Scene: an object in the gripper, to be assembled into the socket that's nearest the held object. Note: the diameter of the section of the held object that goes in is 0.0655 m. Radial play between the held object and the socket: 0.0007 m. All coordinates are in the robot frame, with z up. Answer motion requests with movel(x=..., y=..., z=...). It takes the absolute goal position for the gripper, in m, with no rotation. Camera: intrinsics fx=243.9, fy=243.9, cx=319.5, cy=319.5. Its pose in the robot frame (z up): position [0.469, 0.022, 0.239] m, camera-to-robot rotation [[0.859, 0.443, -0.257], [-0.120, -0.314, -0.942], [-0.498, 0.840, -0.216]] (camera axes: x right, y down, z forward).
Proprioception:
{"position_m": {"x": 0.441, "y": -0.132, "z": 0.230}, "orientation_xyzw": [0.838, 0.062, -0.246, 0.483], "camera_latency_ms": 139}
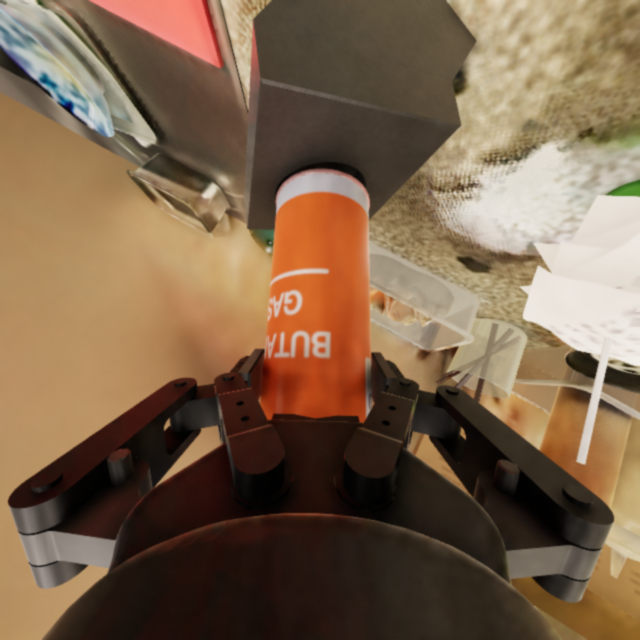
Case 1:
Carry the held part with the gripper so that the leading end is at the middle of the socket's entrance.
movel(x=0.434, y=-0.134, z=0.221)

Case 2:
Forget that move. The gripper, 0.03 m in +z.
movel(x=0.441, y=-0.132, z=0.260)
